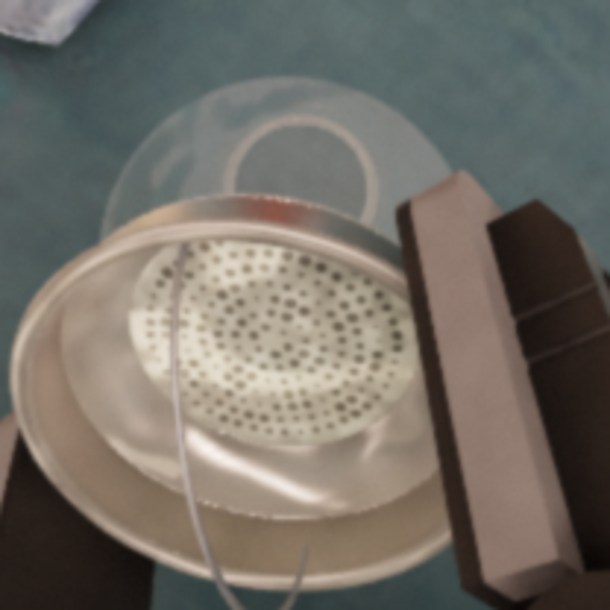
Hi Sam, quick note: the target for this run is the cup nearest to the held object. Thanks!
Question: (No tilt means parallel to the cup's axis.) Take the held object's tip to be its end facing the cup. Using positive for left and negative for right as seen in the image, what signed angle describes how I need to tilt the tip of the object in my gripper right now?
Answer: 6°
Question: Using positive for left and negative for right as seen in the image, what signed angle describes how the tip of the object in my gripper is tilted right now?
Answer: -6°
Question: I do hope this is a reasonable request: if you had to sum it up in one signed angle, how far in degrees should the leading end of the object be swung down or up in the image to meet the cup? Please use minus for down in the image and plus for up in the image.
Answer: -26°
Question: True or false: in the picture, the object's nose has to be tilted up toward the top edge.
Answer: False
